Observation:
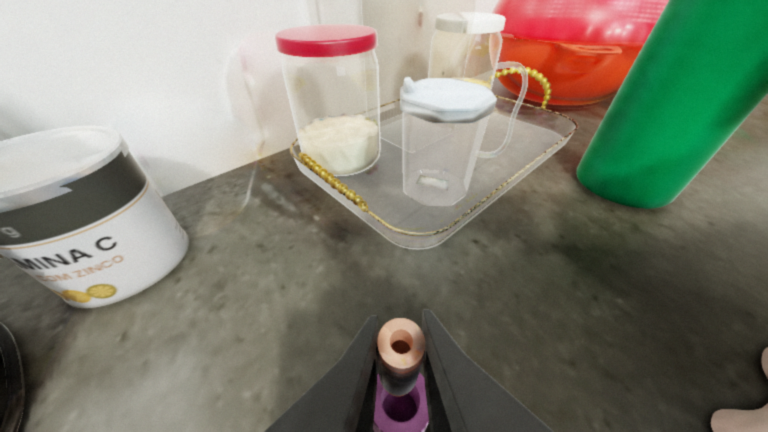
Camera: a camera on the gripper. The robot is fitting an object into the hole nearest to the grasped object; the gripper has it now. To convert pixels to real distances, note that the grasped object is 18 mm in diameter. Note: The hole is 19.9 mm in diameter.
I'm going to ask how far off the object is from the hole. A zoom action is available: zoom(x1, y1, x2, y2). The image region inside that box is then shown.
zoom(330, 252, 510, 432)
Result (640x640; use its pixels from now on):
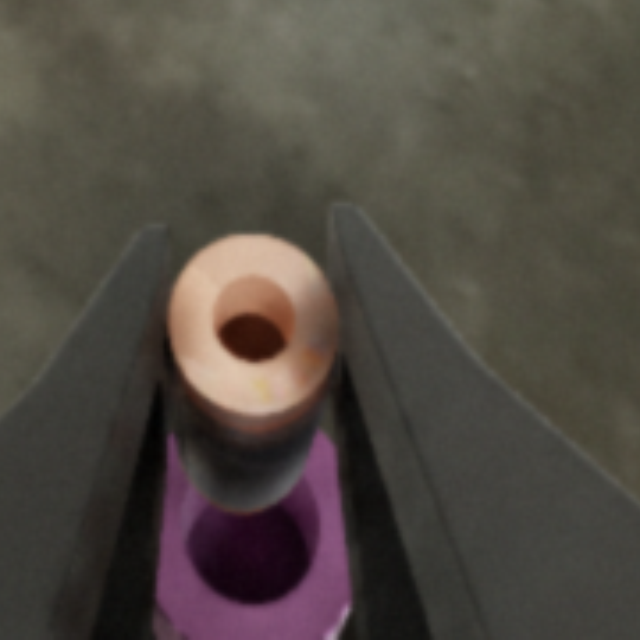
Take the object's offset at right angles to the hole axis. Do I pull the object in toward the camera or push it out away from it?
Pull it in toward the camera, 6.0 mm.
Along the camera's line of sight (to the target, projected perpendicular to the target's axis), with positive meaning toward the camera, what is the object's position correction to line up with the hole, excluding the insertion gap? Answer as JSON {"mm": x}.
{"mm": 6.0}
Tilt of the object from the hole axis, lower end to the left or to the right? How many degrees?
Left, 1°
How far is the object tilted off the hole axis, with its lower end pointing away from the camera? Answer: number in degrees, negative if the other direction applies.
7
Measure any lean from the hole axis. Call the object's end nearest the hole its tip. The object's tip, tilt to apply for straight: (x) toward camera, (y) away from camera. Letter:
x
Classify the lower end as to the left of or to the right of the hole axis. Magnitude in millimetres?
Left, 2.2 mm
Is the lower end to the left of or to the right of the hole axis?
Left
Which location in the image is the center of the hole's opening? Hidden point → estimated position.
(250, 520)
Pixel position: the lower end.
(240, 445)
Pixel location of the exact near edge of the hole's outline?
(244, 604)
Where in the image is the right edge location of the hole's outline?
(320, 530)
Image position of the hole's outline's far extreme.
(255, 444)
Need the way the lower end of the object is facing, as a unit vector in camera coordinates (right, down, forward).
[0.02, 0.66, 0.75]
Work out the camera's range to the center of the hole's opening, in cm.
16.9 cm
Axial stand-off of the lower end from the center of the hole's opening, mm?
Can't tell exactly when looking along the axis: probably 7 to 25 mm. A side view would help.
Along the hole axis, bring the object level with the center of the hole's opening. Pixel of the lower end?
(239, 471)
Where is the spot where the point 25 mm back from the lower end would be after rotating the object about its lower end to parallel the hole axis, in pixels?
(245, 374)
